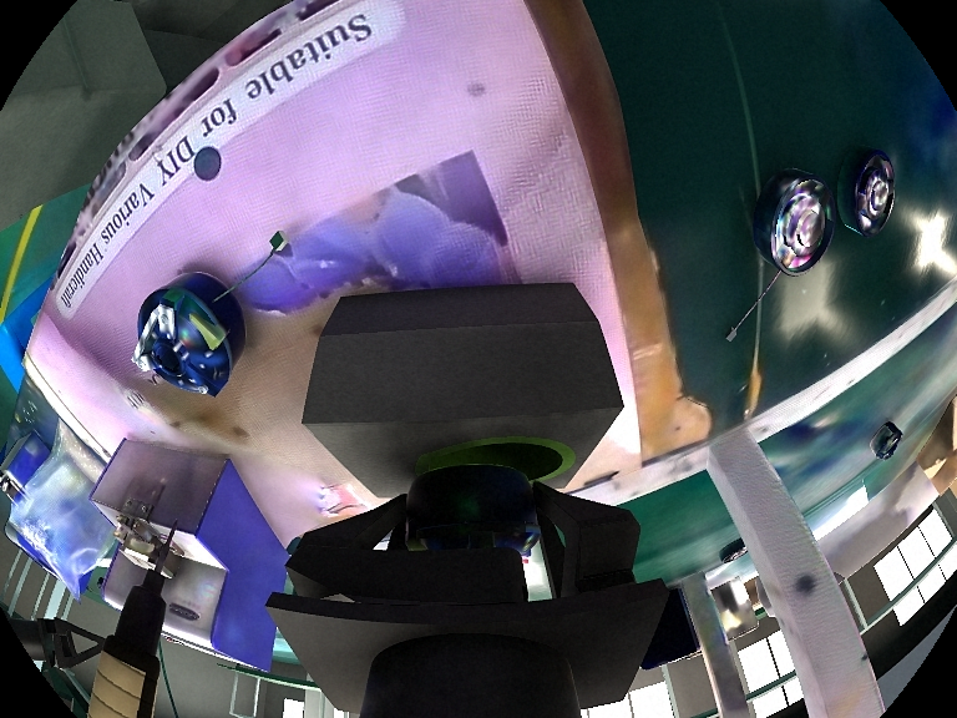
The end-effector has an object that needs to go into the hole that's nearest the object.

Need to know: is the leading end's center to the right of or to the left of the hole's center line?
Left

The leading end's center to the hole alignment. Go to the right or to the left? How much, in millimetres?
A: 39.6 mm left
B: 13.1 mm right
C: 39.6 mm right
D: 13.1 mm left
B

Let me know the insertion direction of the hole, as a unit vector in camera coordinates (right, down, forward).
[-0.06, -0.82, 0.57]

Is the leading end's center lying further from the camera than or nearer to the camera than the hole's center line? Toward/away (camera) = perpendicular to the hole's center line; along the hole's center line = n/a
Further

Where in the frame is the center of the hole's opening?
(496, 468)

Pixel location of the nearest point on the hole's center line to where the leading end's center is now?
(496, 474)

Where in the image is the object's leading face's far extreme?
(472, 492)

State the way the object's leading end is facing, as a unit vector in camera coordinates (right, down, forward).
[-0.06, -0.83, 0.56]

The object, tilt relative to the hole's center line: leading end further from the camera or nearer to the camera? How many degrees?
1° nearer

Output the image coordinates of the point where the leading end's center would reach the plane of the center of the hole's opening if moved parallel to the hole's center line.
(469, 474)

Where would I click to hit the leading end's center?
(469, 479)
